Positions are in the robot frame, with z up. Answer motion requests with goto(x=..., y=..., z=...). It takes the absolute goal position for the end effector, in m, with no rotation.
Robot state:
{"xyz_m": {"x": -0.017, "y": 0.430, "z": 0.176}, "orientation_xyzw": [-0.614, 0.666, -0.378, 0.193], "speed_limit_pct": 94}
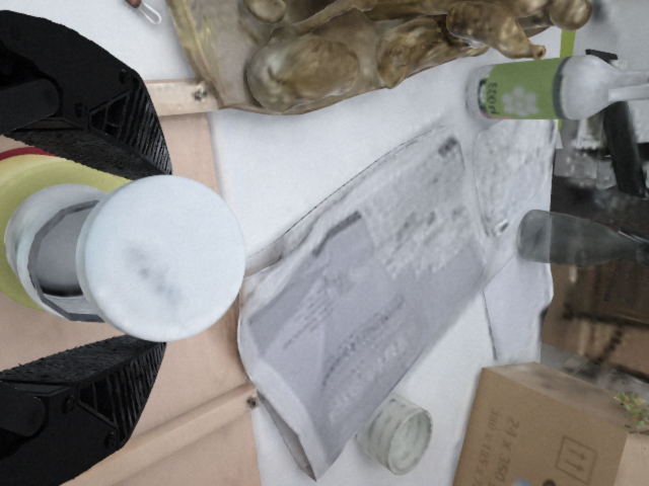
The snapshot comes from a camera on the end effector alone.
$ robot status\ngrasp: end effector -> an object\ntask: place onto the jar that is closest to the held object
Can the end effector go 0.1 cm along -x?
goto(x=-0.018, y=0.430, z=0.176)
